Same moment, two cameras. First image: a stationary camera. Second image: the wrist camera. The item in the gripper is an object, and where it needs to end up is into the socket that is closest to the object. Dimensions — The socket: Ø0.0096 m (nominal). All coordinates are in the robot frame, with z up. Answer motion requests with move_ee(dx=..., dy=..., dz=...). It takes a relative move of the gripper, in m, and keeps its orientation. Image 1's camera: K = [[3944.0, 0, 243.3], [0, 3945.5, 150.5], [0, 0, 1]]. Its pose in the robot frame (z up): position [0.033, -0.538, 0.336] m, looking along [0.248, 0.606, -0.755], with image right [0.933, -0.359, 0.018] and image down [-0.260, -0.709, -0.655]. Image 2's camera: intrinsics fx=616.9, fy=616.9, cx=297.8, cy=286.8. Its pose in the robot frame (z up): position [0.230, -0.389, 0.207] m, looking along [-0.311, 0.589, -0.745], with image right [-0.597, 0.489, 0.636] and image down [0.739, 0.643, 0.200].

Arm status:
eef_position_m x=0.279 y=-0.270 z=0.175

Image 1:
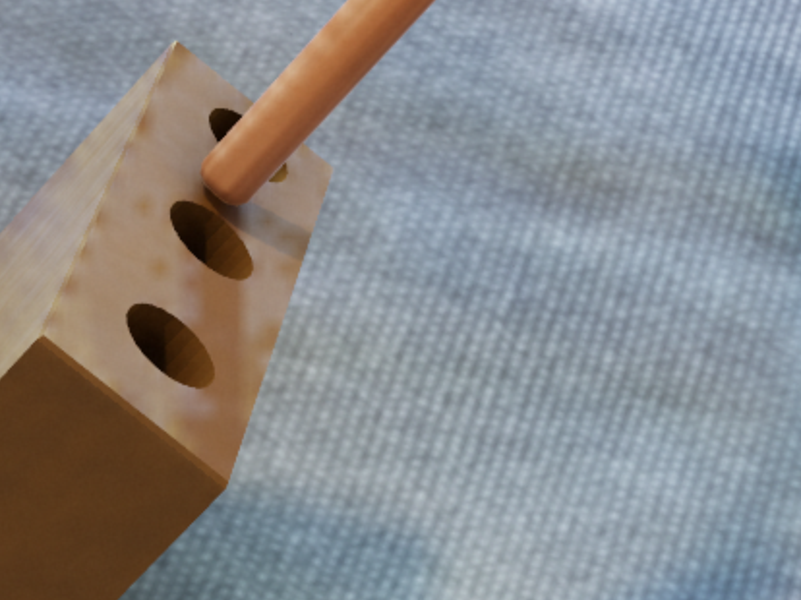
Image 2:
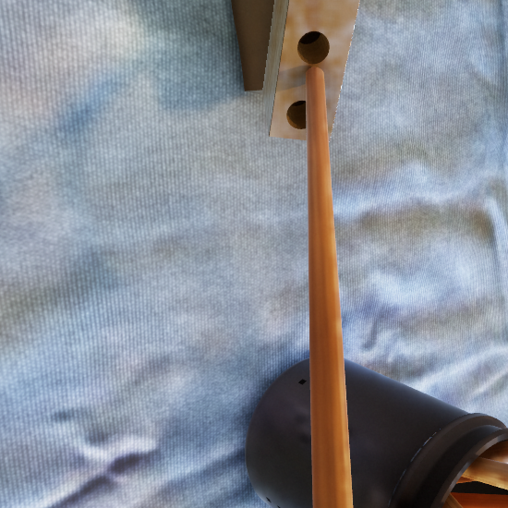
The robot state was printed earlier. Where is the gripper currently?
x=0.279 y=-0.270 z=0.175
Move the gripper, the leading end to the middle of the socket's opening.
move_ee(dx=-0.003, dy=-0.006, dz=0.002)
